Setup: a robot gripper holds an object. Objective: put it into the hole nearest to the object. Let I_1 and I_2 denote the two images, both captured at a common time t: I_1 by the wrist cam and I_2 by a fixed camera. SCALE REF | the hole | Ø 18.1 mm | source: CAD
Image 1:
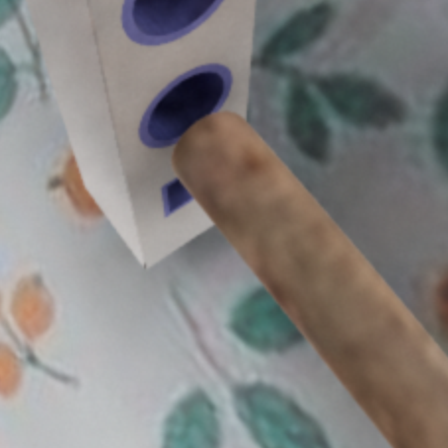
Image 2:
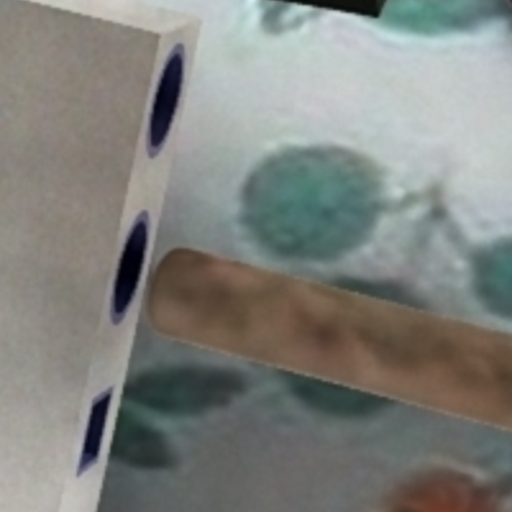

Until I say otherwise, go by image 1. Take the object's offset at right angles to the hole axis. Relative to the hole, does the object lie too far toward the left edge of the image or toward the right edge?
It lies too far toward the left edge.

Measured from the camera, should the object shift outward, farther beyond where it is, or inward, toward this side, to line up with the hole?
Inward
